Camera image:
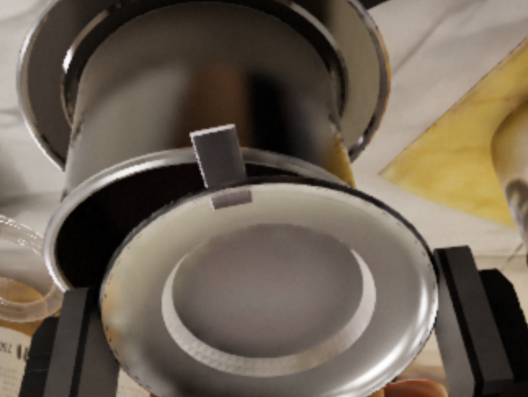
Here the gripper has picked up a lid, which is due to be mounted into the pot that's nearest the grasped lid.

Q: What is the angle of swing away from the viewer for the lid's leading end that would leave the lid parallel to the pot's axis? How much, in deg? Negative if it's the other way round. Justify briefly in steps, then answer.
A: If it were straight, the lid would be seen about 59° from end-on
It's seen about 44° from end-on
Its back end leans 59 - 44 = 15° toward the viewer, so its leading end points away from the viewer
Answer: -15

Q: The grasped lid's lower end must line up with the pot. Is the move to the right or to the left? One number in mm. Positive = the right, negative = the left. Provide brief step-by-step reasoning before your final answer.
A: Leading end at (267, 289), pot at (212, 264)
Gap along the axis ≈ 8.0 mm
Pushed straight in, it lands at (264, 259)
Its miss has a component of 52.5 px to the right
Scale that way ≈ 4.4 px/mm
Offset = 52.5 / 4.4 = 11.9 mm
Answer: -11.9

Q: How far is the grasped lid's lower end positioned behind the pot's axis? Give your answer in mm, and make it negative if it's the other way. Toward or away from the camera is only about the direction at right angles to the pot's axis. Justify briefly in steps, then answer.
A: Leading end at (267, 289), pot at (212, 264)
Gap along the axis ≈ 8.0 mm
Pushed straight in, it lands at (264, 259)
Its miss has a component of 2.2 px toward the viewer
Scale that way ≈ 2.4 px/mm
Offset = 2.2 / 2.4 = 0.9 mm
Answer: -0.9
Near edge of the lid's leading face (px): (266, 209)
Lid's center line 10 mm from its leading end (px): (269, 321)
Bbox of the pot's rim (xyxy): [54, 162, 365, 334]
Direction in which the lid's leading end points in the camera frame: [-0.03, -0.70, 0.71]
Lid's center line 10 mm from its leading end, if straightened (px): (270, 329)
